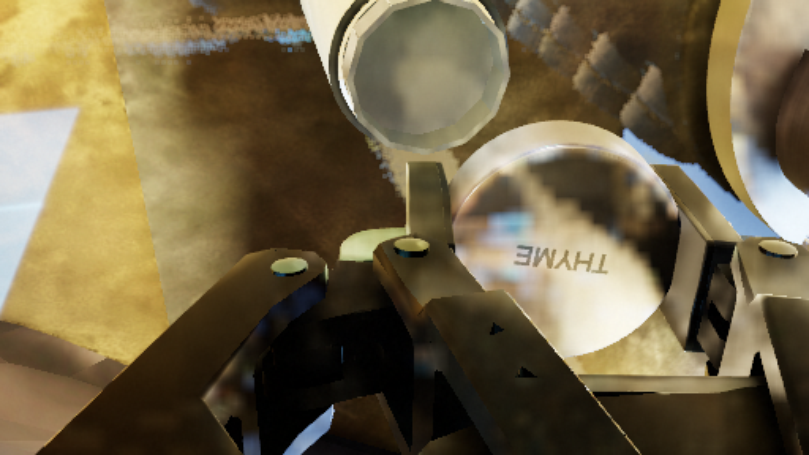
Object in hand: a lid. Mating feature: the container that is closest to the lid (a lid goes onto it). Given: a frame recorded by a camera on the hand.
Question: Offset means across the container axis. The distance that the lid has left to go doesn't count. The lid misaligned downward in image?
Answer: Yes

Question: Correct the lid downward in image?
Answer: No

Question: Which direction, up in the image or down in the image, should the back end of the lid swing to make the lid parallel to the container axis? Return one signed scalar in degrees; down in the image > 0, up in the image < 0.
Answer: 4

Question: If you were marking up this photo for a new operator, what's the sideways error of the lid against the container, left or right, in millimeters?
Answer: Right, 14 mm

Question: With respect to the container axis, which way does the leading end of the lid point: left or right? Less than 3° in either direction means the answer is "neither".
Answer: right

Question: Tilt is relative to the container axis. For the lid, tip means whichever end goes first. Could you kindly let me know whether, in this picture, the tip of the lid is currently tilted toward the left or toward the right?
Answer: The tip is tilted toward the right.
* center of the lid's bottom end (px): x=548, y=228
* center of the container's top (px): x=429, y=77
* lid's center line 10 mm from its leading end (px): x=559, y=252
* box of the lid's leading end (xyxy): [436, 120, 661, 324]
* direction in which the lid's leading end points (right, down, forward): [-0.03, -0.43, 0.90]
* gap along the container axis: 44 mm
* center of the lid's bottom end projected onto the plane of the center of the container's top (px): x=484, y=139
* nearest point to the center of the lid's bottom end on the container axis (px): x=484, y=157
